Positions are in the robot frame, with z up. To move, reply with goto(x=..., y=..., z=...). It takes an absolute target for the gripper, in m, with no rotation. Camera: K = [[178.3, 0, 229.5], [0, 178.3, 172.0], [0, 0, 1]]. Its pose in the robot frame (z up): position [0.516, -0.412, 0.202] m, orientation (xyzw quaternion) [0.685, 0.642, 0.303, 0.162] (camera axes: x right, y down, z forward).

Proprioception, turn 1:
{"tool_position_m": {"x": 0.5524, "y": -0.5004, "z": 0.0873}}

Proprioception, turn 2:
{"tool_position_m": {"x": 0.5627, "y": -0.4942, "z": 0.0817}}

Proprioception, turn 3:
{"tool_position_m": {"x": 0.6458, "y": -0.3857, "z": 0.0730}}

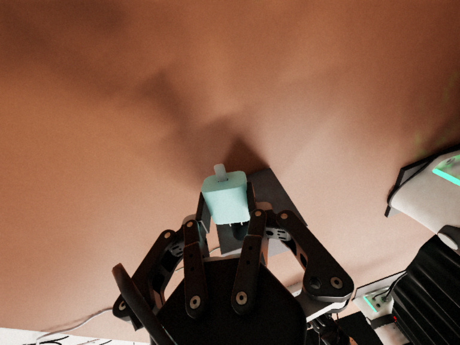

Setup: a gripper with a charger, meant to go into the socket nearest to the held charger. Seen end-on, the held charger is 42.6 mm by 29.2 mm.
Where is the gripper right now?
{"x": 0.6458, "y": -0.3857, "z": 0.0730}
